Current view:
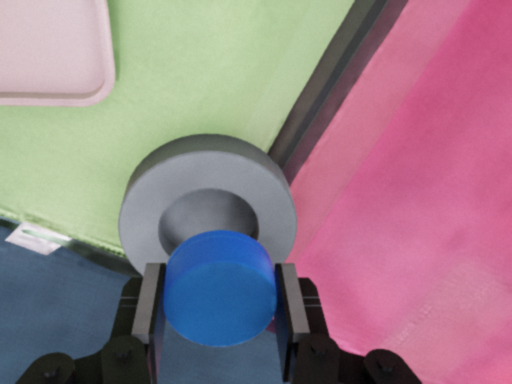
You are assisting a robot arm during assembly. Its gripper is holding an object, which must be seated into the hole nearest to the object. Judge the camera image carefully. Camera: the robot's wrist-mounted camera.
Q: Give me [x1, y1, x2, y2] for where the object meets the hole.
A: [110, 100, 320, 310]
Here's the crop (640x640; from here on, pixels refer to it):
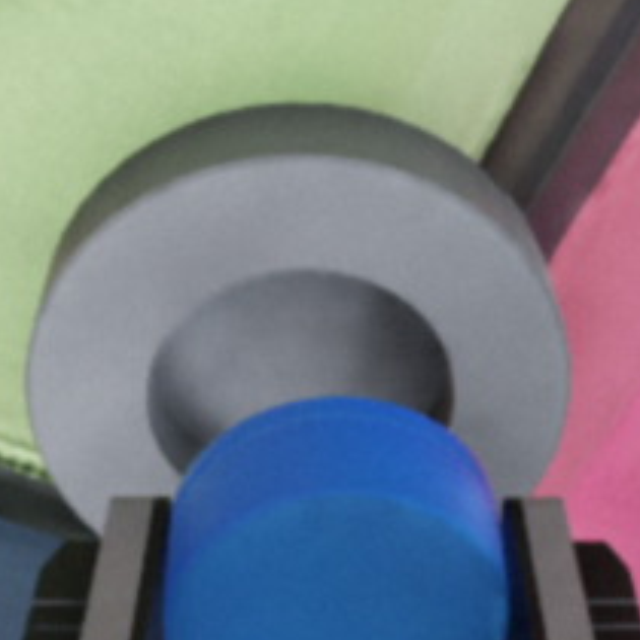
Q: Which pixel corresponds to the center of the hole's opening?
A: (302, 401)
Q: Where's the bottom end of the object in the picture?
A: (335, 526)
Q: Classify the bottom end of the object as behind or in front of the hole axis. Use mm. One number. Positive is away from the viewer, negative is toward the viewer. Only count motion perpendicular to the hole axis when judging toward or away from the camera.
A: -2.2
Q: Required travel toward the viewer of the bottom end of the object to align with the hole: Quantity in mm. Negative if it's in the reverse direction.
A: -2.2
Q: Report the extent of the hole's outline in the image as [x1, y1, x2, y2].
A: [146, 269, 453, 521]
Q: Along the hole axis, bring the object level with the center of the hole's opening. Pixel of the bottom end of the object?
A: (330, 388)
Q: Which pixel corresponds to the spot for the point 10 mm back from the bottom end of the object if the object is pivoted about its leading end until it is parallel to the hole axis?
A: (337, 581)
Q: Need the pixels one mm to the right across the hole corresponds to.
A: 7.1
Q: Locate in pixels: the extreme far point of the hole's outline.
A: (305, 522)
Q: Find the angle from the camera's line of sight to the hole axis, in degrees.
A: 34.8
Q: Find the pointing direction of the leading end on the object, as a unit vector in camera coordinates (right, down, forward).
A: [-0.08, -0.50, 0.86]
